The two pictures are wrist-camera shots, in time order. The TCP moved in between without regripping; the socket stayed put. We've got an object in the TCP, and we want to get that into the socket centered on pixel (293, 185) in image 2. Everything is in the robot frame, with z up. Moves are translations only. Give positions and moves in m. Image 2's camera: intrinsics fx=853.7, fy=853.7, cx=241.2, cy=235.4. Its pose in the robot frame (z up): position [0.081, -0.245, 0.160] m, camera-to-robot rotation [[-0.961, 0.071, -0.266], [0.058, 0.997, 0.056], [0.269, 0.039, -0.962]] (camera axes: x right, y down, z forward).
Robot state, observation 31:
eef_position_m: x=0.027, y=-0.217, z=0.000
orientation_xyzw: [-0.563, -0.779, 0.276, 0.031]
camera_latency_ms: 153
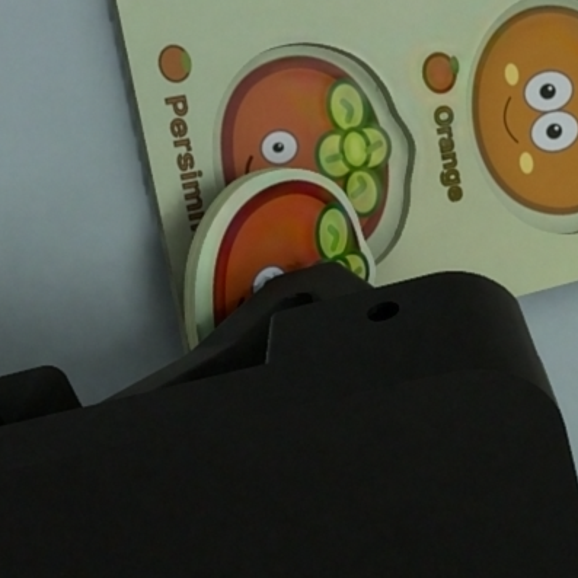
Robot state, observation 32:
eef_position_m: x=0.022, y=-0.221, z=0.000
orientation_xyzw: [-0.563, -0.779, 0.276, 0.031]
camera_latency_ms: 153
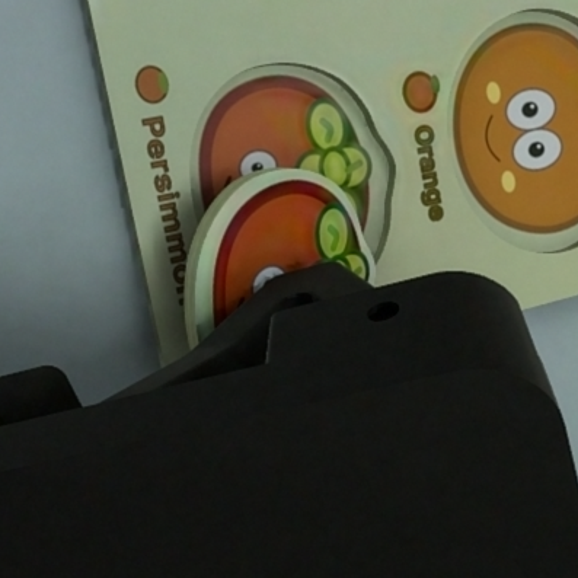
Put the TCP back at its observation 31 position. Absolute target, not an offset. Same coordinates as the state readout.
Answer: x=0.027, y=-0.217, z=0.000

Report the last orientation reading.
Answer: [-0.563, -0.779, 0.276, 0.031]

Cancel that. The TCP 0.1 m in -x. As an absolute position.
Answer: x=-0.078, y=-0.221, z=0.000

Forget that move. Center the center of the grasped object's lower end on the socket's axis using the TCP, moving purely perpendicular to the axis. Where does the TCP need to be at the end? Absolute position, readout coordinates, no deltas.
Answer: x=0.013, y=-0.243, z=0.000
